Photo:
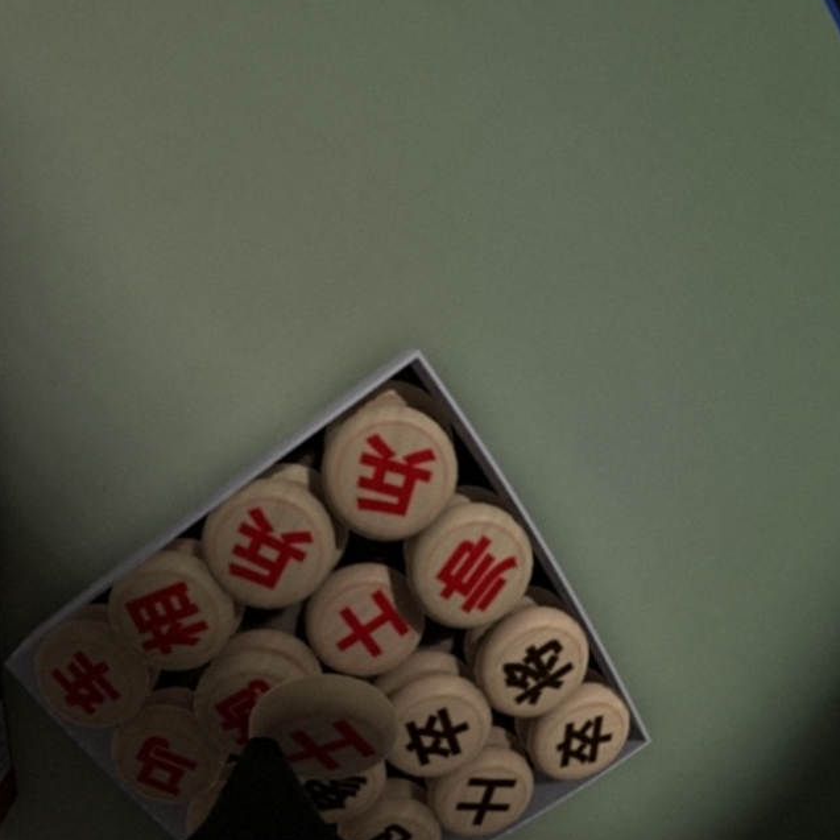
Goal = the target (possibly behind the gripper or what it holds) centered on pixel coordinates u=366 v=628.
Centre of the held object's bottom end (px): [323, 712]
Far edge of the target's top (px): [372, 678]
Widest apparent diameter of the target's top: 114 px
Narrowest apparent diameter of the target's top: 100 px
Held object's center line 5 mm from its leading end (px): [323, 734]
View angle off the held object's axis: 54 deg
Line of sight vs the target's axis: 26 deg
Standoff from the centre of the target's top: 26.4 mm
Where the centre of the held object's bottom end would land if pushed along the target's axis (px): [320, 648]
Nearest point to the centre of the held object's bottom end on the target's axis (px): [379, 690]
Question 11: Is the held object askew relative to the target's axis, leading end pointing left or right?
Right
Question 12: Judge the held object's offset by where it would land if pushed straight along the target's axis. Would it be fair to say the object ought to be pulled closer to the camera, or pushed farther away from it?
pulled
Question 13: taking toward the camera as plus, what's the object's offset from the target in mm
-3.1 mm
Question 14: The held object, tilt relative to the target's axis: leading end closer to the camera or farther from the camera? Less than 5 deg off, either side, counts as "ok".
Closer
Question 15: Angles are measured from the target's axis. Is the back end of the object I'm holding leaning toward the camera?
No.
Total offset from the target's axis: 11.0 mm
